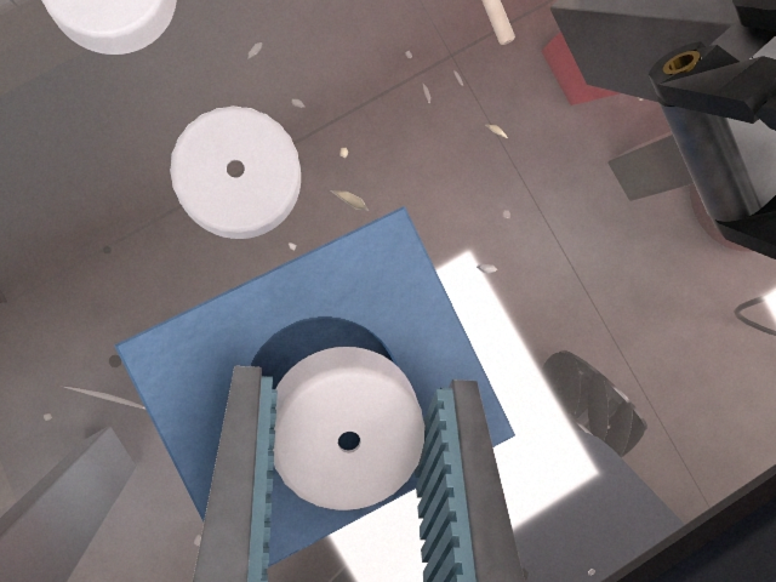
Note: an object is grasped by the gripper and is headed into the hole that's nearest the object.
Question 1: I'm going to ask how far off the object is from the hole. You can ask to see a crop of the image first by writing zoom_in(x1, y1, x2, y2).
zoom_in(200, 282, 500, 582)
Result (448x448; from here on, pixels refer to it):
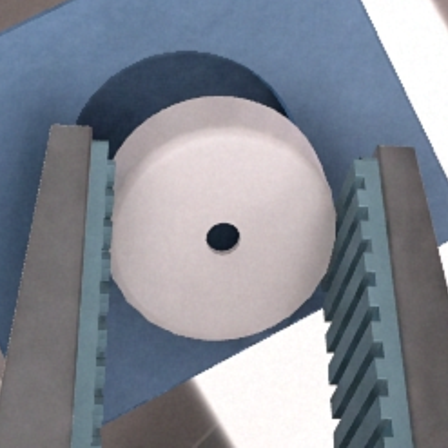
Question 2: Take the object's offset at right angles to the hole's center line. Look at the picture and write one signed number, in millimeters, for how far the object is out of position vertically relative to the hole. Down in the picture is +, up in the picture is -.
+3.1 mm
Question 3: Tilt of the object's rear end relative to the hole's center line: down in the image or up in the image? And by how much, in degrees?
Down, 14°
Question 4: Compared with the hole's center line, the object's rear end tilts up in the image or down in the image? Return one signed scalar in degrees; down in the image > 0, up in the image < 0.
14
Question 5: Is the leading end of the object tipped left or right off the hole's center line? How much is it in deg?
Left, 1°
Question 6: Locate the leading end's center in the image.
(215, 203)
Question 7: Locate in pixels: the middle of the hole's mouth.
(186, 171)
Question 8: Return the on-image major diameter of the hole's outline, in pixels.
244 px
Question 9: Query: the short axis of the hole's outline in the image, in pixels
238 px
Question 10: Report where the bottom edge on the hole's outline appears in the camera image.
(186, 292)
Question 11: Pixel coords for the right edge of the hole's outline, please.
(305, 169)
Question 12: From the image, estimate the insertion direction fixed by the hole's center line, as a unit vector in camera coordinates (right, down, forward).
[-0.13, 0.02, 0.99]
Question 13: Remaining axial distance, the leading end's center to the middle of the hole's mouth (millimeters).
Unclear from nearly end-on: roughly 0 to 17 mm. A side view would settle it.
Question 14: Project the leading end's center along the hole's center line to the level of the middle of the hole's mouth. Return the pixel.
(209, 192)
